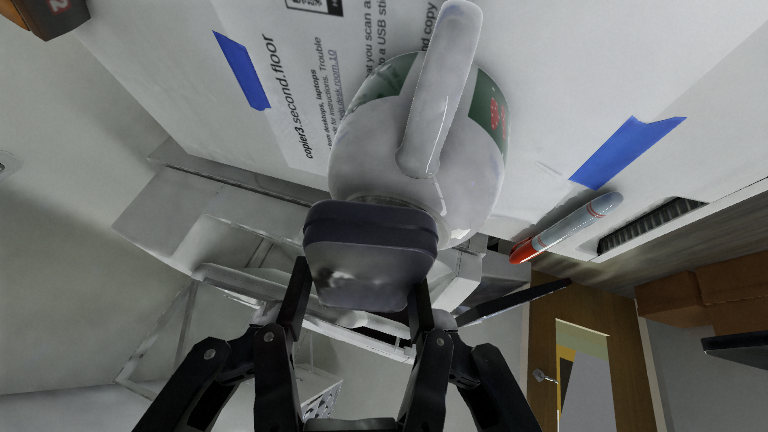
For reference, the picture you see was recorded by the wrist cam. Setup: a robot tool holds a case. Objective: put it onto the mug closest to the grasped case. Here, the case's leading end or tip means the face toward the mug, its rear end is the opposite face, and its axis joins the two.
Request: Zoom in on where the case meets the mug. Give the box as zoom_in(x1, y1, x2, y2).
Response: zoom_in(280, 90, 490, 300)
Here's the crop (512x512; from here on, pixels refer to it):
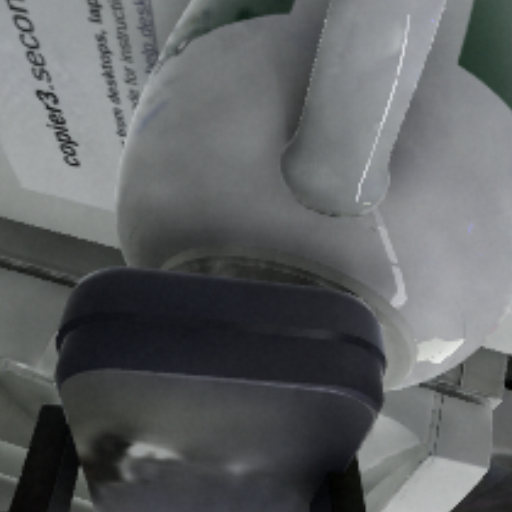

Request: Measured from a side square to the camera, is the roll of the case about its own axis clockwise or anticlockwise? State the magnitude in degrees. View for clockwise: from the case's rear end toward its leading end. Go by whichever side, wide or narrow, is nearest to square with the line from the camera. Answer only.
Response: clockwise, 3°

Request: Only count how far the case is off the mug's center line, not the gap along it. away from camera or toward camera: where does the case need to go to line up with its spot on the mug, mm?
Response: toward camera, 4 mm

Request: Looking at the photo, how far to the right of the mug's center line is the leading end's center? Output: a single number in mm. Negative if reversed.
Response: -10

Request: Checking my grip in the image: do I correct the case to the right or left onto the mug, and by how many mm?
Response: Right, 10 mm

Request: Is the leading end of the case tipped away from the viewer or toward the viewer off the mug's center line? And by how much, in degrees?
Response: away, 9°

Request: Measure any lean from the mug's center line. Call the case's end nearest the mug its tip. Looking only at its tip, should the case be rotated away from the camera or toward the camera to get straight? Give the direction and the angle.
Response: Toward the camera, 9°
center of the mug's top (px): x=277, y=338
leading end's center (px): x=215, y=398
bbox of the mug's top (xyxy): [153, 253, 412, 399]
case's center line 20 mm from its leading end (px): x=211, y=478
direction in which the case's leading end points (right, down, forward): [0.02, -0.81, 0.59]
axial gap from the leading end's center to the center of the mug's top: 19 mm
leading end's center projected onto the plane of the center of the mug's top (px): x=240, y=332
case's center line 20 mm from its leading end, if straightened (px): x=186, y=477
